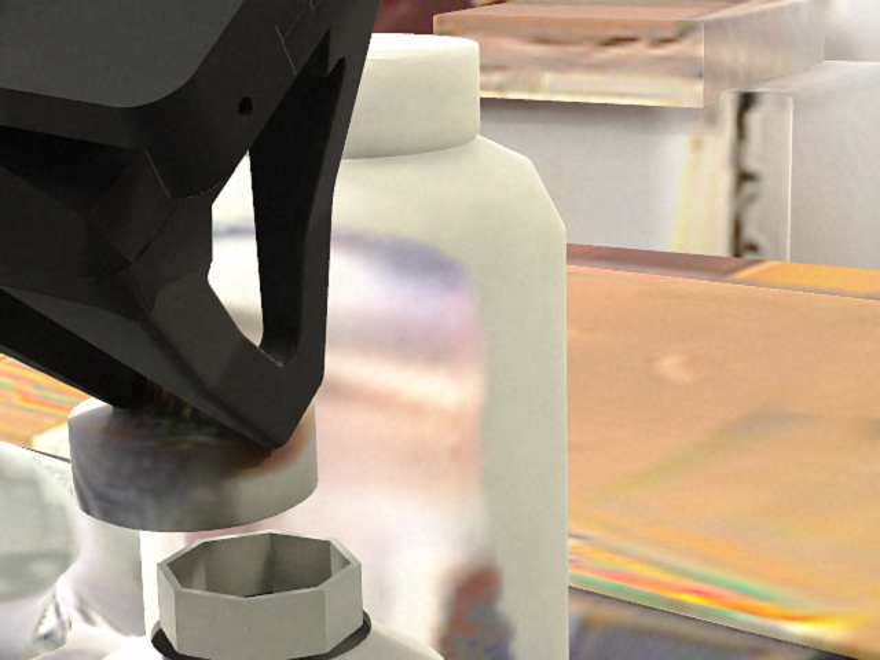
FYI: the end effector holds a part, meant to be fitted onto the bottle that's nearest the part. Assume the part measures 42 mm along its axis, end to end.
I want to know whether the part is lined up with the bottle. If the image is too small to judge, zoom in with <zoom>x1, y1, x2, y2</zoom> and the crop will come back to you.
<zoom>0, 140, 520, 660</zoom>
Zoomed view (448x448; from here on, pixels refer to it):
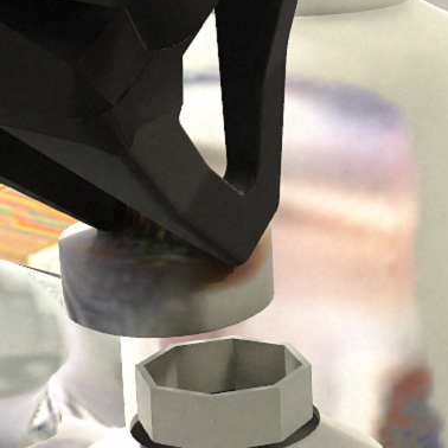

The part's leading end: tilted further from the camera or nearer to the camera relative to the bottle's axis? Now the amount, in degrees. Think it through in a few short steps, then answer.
If it were straight, the part would be seen about 72° from end-on
It's seen about 70° from end-on
Its rear end leans 72 - 70 = 2° nearer to the camera, so its leading end points further from the camera
Answer: 2 degrees further

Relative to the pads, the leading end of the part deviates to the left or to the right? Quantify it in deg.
5 degrees right

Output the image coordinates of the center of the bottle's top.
[222, 364]

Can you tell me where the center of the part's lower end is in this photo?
[169, 302]

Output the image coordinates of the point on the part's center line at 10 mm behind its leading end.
[166, 248]

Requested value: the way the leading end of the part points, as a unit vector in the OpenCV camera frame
[0.03, 0.96, 0.27]

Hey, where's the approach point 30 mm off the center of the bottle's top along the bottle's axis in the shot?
[215, 203]

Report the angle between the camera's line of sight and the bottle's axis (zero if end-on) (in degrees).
70

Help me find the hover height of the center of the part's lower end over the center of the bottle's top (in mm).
12.3

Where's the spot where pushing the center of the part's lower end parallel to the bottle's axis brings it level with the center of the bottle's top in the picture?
[173, 367]

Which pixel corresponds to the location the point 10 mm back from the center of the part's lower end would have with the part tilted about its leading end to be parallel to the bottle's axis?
[167, 248]

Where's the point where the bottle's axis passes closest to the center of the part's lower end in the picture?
[220, 299]

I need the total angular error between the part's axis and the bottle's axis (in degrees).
2
